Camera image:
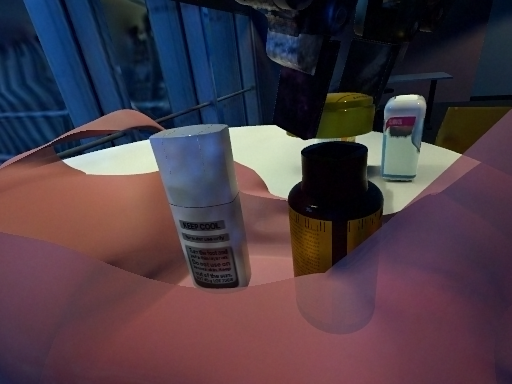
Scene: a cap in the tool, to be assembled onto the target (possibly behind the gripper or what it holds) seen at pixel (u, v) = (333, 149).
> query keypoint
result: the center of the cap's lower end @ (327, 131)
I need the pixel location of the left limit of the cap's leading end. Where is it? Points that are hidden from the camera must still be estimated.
(286, 132)
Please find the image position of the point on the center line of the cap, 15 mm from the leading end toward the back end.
(328, 98)
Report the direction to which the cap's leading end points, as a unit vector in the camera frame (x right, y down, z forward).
[0.08, 0.93, 0.35]
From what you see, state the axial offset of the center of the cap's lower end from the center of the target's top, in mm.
9.2 mm
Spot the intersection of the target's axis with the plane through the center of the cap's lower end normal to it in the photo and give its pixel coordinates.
(333, 131)
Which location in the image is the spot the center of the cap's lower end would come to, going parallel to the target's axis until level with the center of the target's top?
(327, 149)
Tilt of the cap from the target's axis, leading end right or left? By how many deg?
Left, 1°
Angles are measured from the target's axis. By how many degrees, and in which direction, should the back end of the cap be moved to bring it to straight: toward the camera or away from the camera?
5°, toward the camera
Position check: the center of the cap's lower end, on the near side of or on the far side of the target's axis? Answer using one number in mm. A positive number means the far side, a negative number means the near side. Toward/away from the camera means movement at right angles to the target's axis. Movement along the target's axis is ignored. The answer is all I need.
+1.4
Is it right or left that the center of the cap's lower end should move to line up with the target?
Right
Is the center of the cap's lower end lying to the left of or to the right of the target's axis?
Left
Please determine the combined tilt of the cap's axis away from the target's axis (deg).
5°
